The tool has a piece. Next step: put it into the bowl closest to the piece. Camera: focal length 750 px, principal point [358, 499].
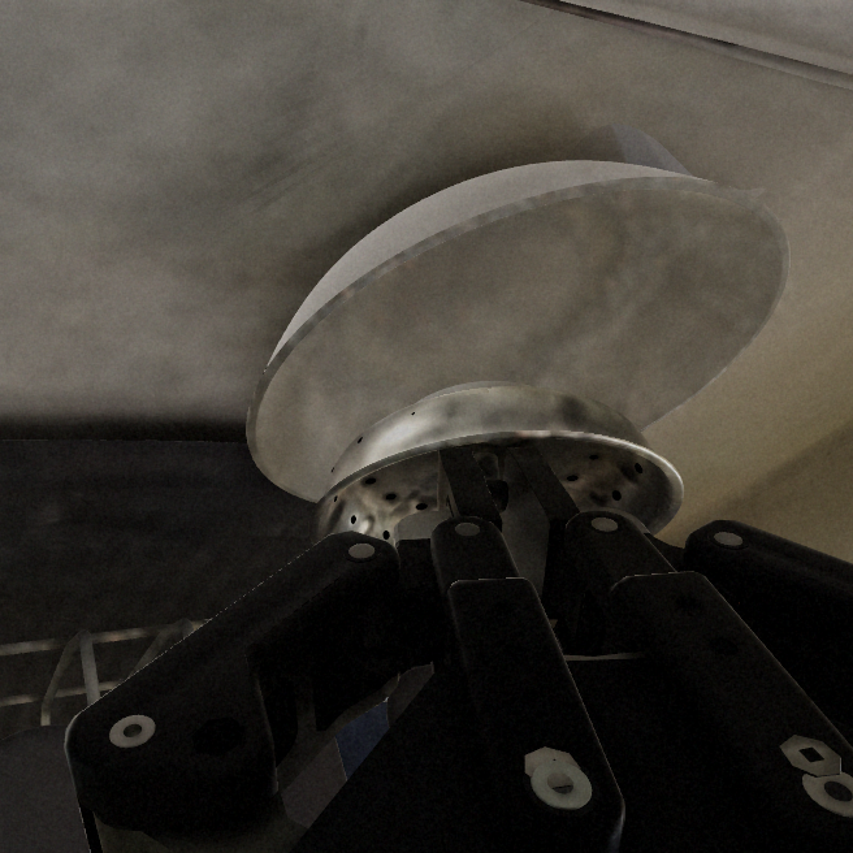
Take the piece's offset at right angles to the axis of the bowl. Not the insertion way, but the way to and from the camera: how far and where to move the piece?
16.6 mm farther from the camera
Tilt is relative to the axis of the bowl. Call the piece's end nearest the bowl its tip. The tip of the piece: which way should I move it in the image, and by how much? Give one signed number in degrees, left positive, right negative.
11°
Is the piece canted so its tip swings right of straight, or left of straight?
Right
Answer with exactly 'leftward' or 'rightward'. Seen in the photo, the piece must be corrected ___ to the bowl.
rightward
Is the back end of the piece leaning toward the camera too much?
Yes
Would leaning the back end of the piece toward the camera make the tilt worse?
Yes
